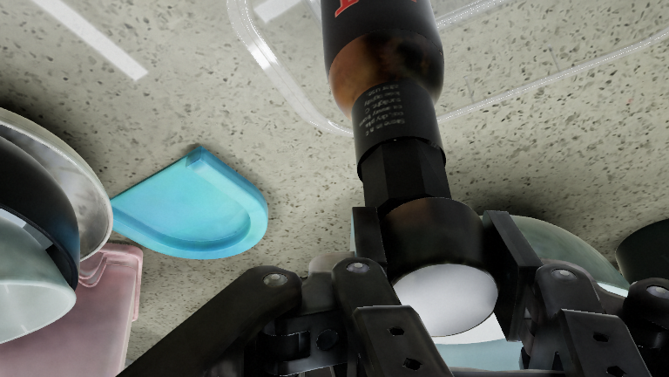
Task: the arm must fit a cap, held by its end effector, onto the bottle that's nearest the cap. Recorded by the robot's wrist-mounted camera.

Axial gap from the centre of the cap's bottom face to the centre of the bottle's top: 5.8 mm
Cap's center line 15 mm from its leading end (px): (435, 275)
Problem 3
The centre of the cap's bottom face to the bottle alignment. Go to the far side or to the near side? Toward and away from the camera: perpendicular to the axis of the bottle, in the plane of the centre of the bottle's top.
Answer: Near side
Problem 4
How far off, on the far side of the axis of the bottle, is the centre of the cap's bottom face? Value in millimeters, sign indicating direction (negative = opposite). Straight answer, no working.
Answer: 2.3
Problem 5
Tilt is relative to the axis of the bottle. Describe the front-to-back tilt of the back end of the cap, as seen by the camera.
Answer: Leaning toward the camera
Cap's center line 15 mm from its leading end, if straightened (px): (436, 282)
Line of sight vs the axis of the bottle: 56 deg
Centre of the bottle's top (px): (410, 221)
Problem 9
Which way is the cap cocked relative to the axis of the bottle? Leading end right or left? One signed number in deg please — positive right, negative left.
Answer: 0
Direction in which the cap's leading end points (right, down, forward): [0.00, -0.64, 0.77]
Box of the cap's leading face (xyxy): [373, 196, 484, 275]
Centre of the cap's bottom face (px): (428, 238)
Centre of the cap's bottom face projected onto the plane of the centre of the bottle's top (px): (425, 222)
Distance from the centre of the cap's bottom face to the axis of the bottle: 5.0 mm
